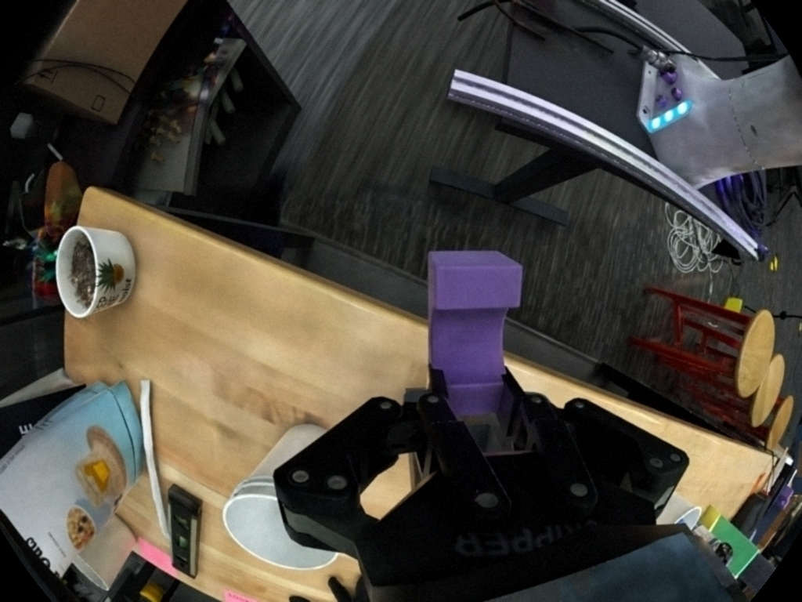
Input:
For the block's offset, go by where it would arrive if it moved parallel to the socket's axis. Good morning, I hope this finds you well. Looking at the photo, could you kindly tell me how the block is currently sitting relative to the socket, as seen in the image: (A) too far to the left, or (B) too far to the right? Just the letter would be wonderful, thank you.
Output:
A
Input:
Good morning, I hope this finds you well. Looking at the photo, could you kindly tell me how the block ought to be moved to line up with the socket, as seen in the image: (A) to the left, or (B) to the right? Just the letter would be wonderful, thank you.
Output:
B
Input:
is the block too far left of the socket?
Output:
yes
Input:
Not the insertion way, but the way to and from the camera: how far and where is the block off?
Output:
4.3 mm too far from the camera
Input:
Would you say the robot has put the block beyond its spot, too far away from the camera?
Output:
Yes
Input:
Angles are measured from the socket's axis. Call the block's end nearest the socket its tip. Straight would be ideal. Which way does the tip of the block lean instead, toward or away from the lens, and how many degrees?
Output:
Away from the lens, 10°
